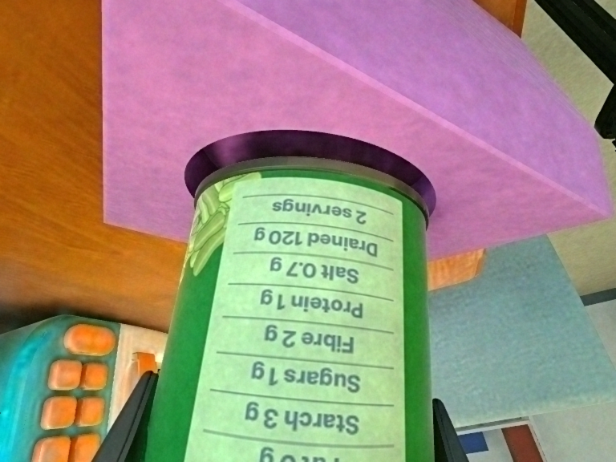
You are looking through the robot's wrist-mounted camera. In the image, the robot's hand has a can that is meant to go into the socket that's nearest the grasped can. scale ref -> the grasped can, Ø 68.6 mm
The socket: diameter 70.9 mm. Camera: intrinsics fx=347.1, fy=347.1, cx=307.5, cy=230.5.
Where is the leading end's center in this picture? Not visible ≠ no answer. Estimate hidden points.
(310, 218)

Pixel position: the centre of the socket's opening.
(308, 205)

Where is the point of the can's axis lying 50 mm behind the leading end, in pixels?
(294, 397)

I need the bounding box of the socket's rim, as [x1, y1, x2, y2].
[184, 130, 436, 245]

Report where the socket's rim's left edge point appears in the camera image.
(189, 192)

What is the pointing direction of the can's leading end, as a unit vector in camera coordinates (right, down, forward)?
[0.09, -0.93, 0.35]

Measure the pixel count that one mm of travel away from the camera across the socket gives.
1.4

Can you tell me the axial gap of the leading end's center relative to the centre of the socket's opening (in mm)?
1.8 mm

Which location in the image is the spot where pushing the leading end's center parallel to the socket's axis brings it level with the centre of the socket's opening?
(311, 213)

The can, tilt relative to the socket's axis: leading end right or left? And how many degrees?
Left, 1°

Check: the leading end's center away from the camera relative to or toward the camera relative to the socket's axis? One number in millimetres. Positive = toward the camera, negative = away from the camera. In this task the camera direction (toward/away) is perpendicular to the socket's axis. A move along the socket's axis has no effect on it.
-5.1

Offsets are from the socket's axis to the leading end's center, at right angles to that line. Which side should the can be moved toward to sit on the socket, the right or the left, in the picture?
left

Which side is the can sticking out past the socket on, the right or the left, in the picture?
right
